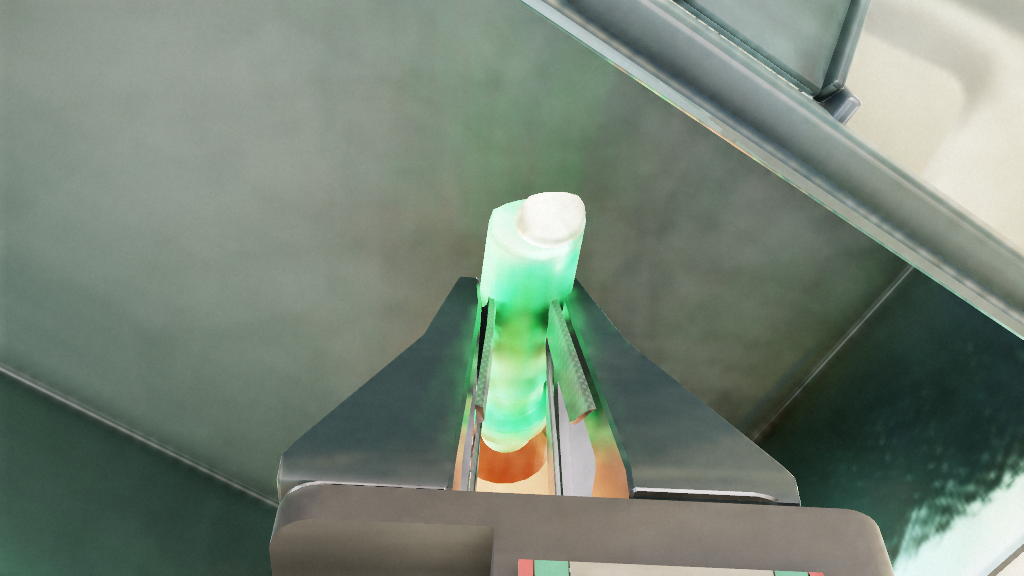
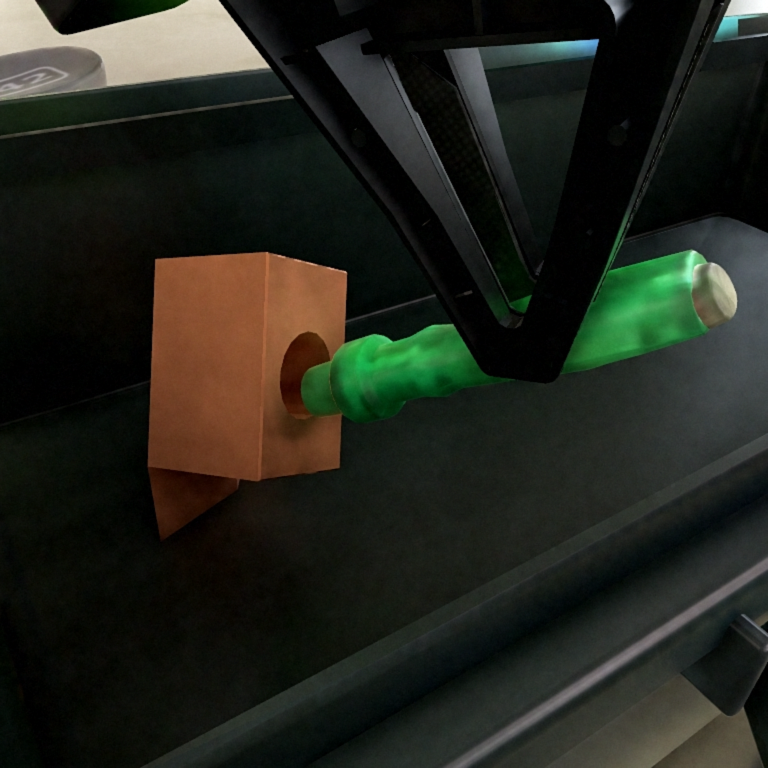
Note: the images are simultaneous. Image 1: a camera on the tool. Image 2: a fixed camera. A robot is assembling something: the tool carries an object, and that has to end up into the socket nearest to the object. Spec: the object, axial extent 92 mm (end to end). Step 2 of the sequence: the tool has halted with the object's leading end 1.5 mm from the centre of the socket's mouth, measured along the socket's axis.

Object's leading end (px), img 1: (506,430)
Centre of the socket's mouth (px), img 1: (505,449)
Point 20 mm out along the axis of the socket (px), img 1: (511,394)
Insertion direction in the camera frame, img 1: [-0.07, 0.71, 0.70]
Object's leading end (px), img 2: (316,392)
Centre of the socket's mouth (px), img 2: (306,375)
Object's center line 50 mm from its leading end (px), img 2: (500,341)
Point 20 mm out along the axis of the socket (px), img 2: (380,378)
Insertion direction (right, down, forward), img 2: [-0.86, -0.04, 0.52]
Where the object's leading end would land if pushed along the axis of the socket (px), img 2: (311,392)
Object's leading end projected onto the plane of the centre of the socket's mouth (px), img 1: (506,434)
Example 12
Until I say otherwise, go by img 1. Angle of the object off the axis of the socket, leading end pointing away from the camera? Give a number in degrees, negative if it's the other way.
16.1
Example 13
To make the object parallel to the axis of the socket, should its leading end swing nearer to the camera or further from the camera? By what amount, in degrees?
Nearer, 16.1°
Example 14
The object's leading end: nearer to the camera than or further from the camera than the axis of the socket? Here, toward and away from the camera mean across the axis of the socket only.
Further
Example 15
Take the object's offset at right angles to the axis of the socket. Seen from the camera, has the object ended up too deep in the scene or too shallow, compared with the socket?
Too deep
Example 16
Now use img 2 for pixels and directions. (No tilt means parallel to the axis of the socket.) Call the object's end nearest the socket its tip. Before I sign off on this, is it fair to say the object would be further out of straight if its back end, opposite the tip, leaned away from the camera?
No
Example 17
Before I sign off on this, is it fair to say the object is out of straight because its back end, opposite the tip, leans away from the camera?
No
